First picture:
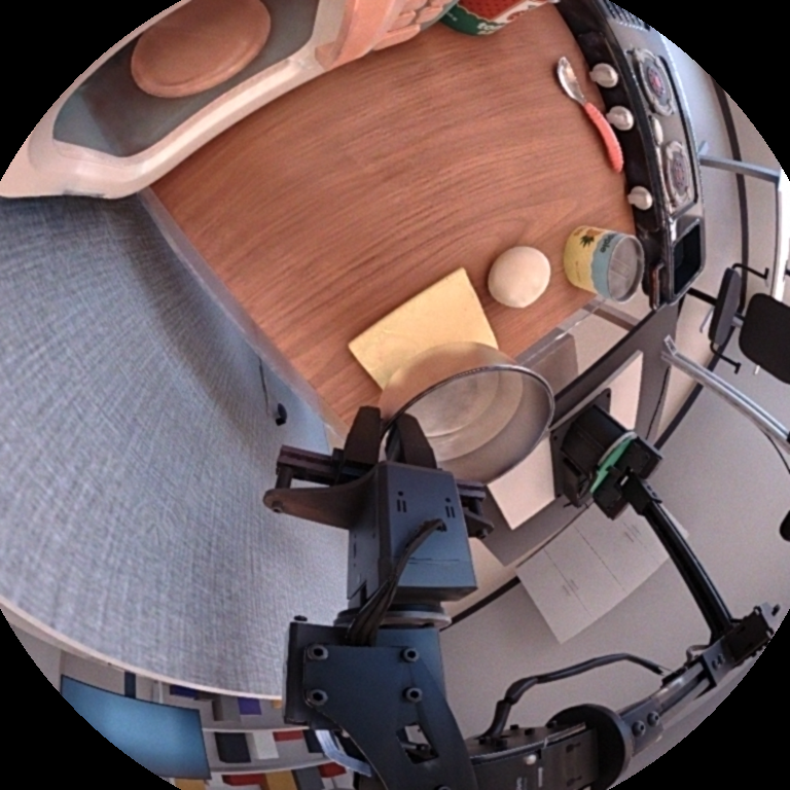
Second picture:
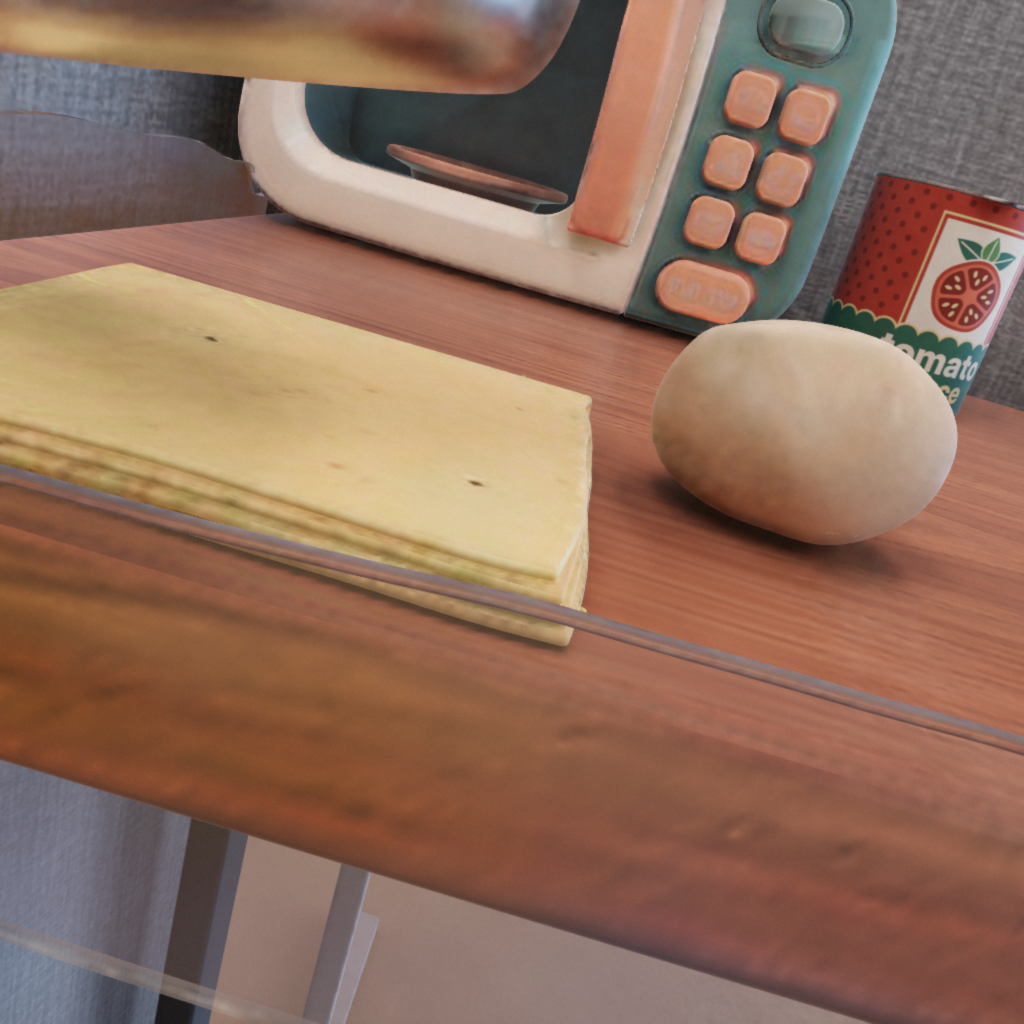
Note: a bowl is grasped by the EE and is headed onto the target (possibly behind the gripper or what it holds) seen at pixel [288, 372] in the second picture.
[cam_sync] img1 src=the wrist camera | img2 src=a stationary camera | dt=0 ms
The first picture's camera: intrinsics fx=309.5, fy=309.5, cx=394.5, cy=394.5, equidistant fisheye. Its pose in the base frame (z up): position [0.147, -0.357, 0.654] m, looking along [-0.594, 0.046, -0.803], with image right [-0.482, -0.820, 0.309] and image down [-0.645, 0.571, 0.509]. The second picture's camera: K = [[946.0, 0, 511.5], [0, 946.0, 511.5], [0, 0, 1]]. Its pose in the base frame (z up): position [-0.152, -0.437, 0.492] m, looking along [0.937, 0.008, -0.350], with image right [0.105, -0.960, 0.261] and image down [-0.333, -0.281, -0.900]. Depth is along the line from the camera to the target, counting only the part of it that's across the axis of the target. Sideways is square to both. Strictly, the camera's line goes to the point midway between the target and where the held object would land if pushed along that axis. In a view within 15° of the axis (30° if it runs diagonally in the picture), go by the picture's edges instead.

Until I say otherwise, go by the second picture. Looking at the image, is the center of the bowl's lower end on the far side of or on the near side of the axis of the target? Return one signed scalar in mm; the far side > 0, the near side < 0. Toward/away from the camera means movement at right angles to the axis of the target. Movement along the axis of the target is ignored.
3.5
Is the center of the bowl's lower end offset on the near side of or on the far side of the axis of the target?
Far side
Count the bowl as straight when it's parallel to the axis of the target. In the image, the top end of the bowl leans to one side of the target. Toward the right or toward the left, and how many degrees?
Toward the left, 10°
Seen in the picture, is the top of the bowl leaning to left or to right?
left
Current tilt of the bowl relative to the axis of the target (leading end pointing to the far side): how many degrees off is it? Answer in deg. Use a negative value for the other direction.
1
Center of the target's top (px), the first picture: (436,355)
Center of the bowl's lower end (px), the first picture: (444,395)
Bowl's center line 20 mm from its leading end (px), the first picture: (454,414)
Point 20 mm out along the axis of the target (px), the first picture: (447,365)
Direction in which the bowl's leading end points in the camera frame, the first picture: [-0.21, -0.64, 0.74]
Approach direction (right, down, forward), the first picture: [-0.31, -0.51, 0.80]
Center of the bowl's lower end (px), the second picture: (235,73)
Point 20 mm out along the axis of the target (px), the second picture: (310,255)
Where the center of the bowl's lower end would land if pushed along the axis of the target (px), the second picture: (194,347)
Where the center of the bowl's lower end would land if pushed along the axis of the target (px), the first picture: (421,367)
